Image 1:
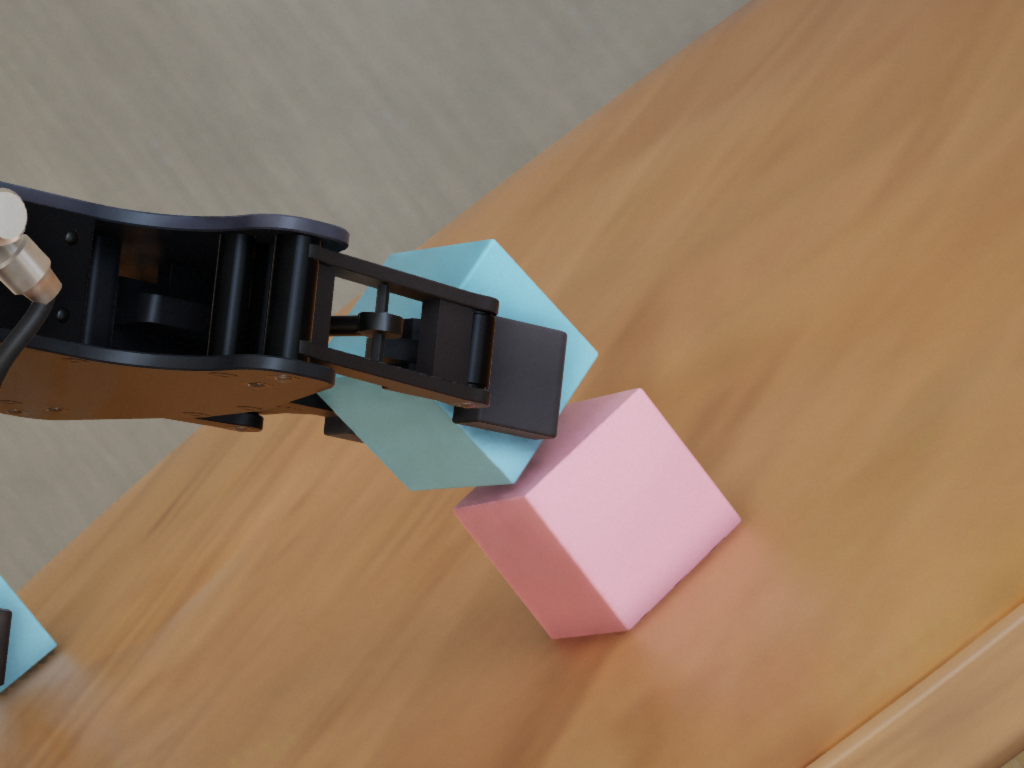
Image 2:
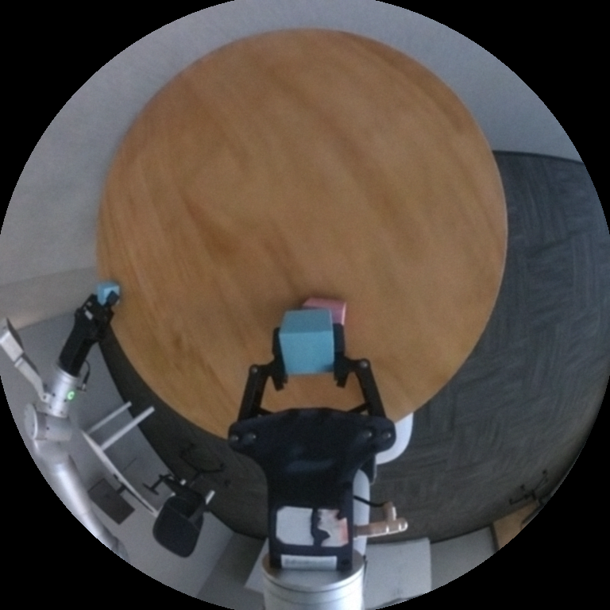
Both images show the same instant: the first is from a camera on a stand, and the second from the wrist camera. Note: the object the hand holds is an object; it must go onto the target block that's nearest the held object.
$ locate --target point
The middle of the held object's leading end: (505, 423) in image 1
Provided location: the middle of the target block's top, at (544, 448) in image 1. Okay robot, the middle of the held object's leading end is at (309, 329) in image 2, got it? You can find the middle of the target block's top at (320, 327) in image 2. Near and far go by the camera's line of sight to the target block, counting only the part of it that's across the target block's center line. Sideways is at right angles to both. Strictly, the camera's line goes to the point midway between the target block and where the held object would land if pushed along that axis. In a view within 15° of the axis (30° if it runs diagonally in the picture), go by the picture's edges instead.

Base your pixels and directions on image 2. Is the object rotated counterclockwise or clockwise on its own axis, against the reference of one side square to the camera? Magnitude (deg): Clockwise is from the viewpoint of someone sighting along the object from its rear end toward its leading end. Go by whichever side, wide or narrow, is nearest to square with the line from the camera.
8.4 deg counterclockwise
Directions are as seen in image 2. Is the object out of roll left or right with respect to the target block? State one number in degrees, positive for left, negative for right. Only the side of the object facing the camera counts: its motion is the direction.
7.1
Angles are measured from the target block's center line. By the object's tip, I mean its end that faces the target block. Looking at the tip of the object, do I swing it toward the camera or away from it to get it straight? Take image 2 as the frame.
Away
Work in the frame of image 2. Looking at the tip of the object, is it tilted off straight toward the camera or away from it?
Toward
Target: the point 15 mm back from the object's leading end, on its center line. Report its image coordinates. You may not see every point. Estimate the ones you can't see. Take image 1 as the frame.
(451, 366)
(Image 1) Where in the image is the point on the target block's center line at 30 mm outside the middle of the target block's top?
(440, 313)
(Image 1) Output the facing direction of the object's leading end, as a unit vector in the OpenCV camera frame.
[0.62, 0.66, 0.43]
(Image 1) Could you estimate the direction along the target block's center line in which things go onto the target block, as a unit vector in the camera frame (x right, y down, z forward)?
[0.60, 0.78, 0.20]
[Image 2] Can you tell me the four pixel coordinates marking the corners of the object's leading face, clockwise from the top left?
(285, 310), (330, 308), (331, 345), (291, 347)
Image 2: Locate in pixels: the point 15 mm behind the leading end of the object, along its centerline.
(308, 340)
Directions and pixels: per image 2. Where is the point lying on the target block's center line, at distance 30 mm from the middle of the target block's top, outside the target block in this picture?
(312, 343)
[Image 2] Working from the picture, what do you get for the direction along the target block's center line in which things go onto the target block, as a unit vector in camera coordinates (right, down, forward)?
[0.23, -0.22, 0.95]
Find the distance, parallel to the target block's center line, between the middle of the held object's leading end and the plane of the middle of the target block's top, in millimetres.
6.4 mm
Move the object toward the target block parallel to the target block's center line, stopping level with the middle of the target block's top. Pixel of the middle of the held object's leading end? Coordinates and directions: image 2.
(311, 326)
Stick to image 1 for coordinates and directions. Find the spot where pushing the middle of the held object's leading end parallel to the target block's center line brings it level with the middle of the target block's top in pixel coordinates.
(527, 452)
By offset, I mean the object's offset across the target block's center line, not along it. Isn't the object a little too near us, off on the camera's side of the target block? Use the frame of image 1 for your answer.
No
